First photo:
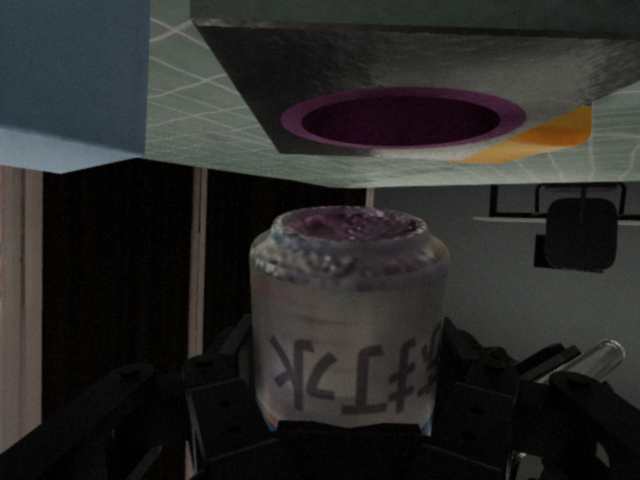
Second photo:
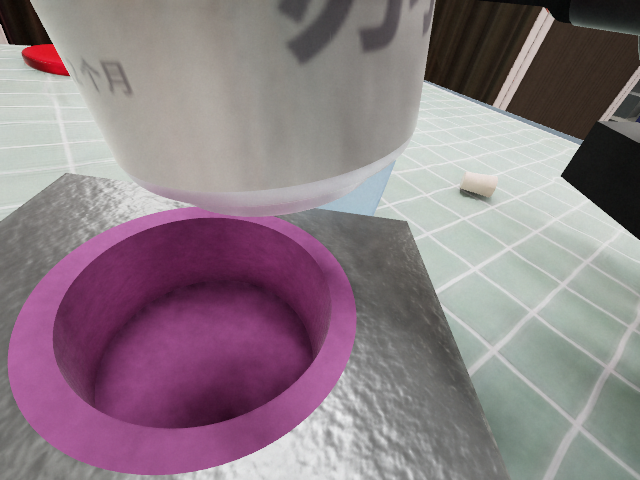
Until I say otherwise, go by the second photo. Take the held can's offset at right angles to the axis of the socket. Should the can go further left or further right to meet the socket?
left
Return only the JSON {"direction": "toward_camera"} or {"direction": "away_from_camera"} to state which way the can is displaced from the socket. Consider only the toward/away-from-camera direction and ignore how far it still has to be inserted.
{"direction": "away_from_camera"}
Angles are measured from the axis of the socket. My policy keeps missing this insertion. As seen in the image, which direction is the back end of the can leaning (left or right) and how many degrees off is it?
Left, 13.5 degrees
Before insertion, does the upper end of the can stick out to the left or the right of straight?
left
